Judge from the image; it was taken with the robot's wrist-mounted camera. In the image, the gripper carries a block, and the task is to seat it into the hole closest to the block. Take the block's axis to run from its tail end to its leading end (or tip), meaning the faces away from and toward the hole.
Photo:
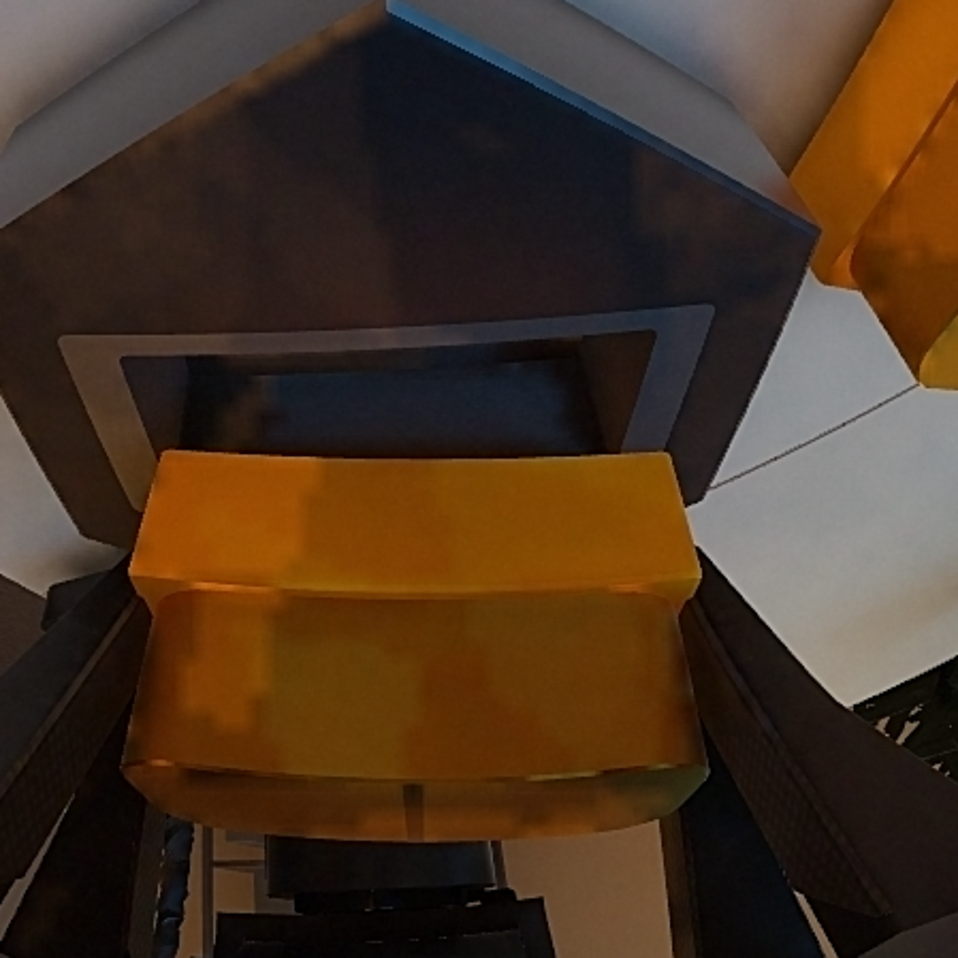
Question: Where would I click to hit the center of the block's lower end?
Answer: [416, 529]
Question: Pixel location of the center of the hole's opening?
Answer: [392, 431]
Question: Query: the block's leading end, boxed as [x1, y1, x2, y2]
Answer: [160, 447, 671, 578]
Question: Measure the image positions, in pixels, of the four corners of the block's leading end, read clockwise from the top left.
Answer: [160, 447], [671, 449], [627, 578], [207, 576]
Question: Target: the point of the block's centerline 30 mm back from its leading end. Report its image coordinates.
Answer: [414, 739]
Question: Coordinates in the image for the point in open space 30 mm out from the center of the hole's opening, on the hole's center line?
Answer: [412, 652]
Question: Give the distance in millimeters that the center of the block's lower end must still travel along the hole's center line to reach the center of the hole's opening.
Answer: 7.9 mm
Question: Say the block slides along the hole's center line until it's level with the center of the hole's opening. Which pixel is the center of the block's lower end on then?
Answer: [411, 480]
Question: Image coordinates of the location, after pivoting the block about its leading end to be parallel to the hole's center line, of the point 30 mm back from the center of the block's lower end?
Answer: [439, 745]
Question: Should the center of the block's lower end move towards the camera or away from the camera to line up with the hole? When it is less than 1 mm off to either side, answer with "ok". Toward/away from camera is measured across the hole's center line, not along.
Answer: Towards
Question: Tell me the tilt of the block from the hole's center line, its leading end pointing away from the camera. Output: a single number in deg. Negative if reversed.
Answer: 5
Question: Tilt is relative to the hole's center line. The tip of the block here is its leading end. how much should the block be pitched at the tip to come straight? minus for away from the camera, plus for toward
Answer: +5°
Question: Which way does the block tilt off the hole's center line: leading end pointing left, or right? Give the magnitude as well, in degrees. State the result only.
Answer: Right, 5°
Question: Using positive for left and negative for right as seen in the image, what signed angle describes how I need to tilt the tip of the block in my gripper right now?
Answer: 5°
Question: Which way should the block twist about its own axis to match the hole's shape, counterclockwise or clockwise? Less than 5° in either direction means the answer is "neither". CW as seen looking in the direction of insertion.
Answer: neither
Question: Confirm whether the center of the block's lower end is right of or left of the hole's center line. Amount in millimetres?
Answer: Right, 1.8 mm
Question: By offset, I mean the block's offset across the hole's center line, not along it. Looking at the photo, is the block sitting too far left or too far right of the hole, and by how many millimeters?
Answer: Too far right, 1.8 mm
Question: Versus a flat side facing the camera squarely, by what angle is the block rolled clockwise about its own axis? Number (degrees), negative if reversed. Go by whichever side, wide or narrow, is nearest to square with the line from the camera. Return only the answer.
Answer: -1
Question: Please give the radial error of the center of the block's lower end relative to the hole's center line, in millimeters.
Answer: 12.3 mm
